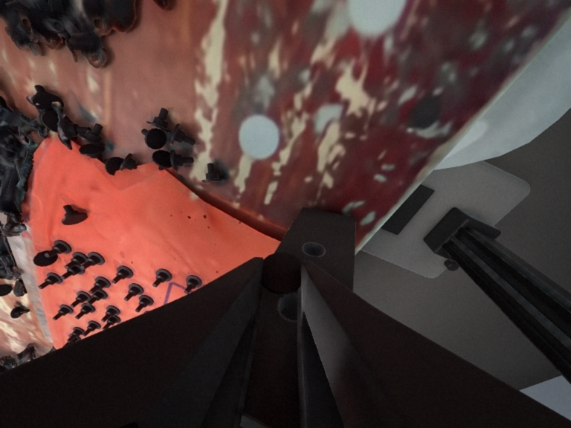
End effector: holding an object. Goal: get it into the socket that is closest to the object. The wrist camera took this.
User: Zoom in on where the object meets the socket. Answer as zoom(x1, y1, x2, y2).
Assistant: zoom(220, 230, 340, 350)
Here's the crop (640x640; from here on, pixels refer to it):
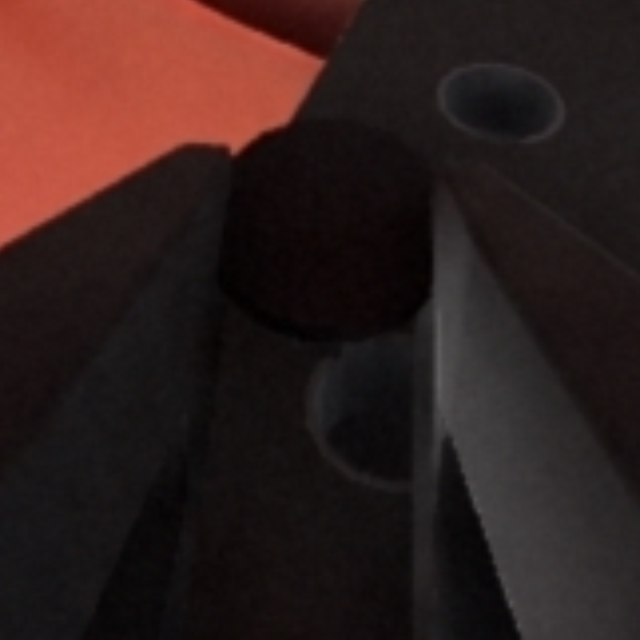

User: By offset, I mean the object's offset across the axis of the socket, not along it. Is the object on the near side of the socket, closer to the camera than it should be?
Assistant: Yes

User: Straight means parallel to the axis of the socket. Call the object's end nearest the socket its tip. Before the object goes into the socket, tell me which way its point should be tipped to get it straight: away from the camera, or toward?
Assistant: Toward
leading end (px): (319,332)
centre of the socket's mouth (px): (395,405)
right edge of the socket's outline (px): (477,416)
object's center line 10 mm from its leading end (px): (327,244)
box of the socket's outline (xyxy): [314, 339, 477, 481]
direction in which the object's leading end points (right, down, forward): [-0.07, 0.77, 0.64]
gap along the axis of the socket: 0.83 cm
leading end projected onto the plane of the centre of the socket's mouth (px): (312,417)
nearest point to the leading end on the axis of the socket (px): (407,321)
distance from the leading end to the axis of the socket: 0.59 cm
